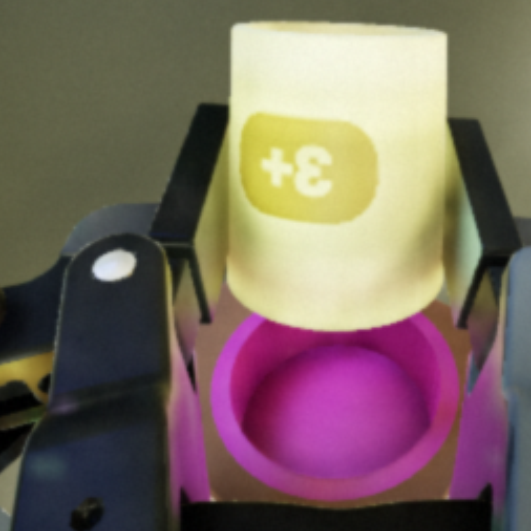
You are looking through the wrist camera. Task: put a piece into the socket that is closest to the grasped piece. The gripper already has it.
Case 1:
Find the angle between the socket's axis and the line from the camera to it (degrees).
35°

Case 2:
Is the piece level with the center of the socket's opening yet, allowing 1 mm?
No

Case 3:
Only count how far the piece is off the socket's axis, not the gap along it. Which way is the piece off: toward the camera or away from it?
Away from the camera, 7.5 mm.

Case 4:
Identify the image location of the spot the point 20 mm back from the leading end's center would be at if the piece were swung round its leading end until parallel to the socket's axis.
(336, 189)

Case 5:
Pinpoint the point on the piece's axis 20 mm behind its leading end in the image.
(338, 179)

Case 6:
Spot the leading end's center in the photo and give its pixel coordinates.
(336, 265)

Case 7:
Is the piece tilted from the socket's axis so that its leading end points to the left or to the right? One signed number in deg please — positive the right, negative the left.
-1

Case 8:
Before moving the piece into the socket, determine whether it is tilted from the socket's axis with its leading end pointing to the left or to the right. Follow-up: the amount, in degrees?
Left, 1°

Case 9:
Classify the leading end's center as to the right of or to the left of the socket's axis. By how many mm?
Right, 0.1 mm

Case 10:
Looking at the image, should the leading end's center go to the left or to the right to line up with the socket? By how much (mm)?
Left, 0.1 mm

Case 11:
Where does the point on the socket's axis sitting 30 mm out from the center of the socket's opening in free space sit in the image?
(336, 282)

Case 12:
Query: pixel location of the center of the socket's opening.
(336, 371)

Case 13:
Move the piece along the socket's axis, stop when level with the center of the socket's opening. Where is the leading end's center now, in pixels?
(337, 346)

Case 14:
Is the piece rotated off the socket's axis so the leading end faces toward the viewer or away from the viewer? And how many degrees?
Toward, 13°

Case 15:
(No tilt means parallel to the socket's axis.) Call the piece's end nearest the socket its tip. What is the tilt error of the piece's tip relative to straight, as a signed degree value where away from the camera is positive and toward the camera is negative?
-13°
